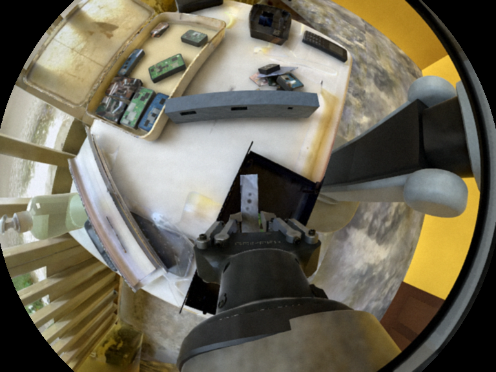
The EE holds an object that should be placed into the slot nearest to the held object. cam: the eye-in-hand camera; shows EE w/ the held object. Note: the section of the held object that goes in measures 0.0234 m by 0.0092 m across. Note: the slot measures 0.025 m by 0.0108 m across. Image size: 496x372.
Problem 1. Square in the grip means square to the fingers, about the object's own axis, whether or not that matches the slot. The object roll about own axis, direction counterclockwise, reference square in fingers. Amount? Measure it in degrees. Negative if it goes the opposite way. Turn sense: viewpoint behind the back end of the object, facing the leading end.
-1
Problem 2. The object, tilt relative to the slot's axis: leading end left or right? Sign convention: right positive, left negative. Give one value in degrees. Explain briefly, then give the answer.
Leading end at [249, 174]
50 mm back along its center line: [250, 212]
If it were straight, that would be at [251, 212]
The difference has a component of 0.4 px left
At about 0.75 px/mm, that's 0.4 / 0.75 = 0.5 mm
Its back end leans asin(0.5 / 50) = 1° that way, so its leading end points right
Answer: 1
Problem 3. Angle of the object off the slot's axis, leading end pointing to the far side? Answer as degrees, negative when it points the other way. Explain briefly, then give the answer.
If it were straight, the object would be seen about 86° from end-on
It's seen about 80° from end-on
Its back end leans 86 - 80 = 6° to the near side, so its leading end points to the far side
Answer: 6
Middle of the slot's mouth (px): [239, 108]
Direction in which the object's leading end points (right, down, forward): [-0.05, -0.99, 0.11]
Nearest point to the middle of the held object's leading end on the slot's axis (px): [242, 175]
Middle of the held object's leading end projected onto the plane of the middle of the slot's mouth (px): [245, 106]
